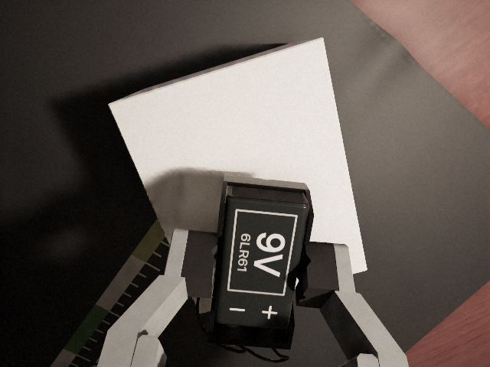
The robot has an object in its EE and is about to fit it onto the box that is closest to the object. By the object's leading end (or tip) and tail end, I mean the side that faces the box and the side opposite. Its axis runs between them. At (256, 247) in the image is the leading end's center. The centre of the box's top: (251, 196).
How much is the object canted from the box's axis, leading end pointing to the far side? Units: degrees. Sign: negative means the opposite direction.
4
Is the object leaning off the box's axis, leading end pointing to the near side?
no
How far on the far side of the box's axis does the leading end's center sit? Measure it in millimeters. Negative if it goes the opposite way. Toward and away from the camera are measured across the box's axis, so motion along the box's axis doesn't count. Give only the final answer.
11.1
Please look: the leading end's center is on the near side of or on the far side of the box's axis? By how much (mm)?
far side, 11.1 mm
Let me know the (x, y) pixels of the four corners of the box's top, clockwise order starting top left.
(105, 103), (324, 35), (368, 271), (198, 315)
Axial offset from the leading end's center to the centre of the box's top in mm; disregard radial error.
22.6 mm
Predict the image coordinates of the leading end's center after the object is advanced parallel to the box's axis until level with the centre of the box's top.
(252, 220)
